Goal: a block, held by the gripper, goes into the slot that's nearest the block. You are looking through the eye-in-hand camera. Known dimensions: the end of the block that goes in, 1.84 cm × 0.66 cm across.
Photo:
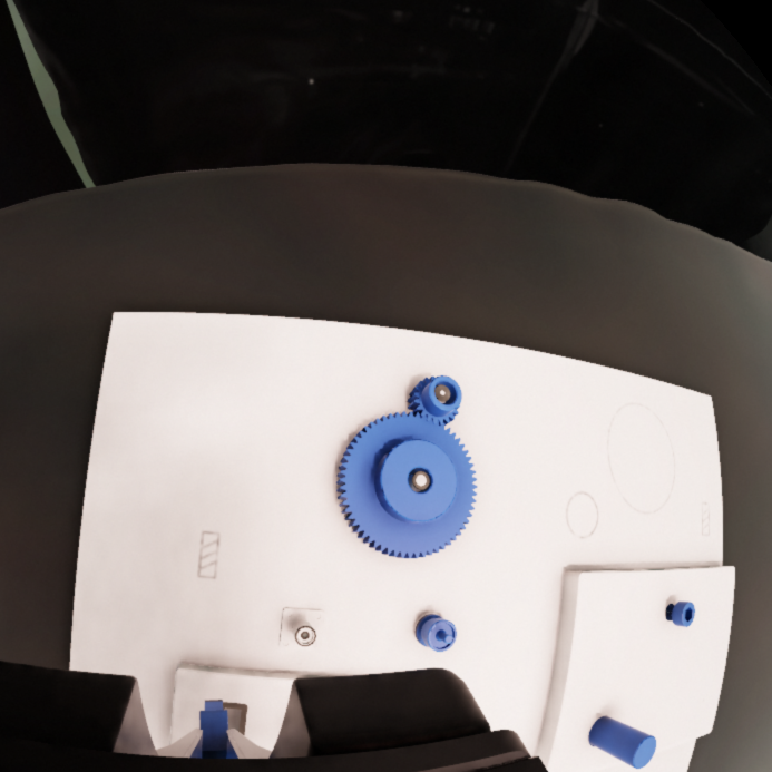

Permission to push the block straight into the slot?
No. Tilt the block's back end 7° left and 11° toward the camera, pivoting on its leading end. Roll it 7° clockwise, as seen from its back end. Shift the block 6.8 mm right and 11.2 mm away from the camera. Then guide it straight in.
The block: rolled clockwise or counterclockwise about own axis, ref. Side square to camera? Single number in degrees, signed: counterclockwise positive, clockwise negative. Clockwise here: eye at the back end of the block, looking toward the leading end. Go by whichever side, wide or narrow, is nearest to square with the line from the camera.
2
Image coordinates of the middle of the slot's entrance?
(230, 729)
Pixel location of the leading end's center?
(214, 720)
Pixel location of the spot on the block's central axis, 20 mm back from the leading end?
(214, 751)
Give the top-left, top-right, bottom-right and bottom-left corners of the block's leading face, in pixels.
(204, 700), (222, 699), (224, 739), (206, 739)
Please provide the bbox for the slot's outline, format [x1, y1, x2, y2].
[219, 707, 241, 749]
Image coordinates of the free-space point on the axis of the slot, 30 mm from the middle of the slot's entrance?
(225, 759)
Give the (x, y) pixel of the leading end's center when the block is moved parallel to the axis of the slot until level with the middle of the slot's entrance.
(219, 702)
